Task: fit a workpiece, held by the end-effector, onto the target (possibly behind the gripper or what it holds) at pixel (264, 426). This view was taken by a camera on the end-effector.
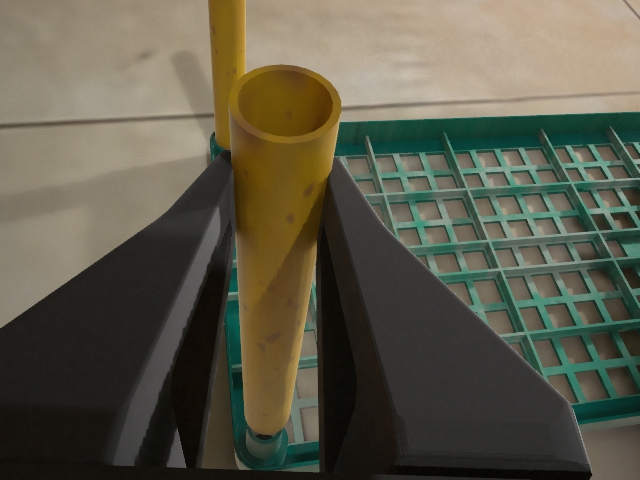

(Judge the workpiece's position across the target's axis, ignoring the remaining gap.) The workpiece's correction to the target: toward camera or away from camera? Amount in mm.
Toward camera, 4.7 mm.
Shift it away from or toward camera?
Toward
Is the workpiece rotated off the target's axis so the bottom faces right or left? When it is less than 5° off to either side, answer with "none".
none
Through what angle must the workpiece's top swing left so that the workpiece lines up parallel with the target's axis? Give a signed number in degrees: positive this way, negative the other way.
-0.7
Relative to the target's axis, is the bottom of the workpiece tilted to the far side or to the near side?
Far side
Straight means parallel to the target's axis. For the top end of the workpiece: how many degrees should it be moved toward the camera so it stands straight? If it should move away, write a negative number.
-1.9°
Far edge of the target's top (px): (266, 408)
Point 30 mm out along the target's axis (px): (267, 402)
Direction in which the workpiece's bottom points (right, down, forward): [-0.10, 0.55, 0.83]
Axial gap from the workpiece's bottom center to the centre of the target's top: 0.49 cm
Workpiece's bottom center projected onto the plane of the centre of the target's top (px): (266, 415)
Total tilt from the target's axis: 2.0°
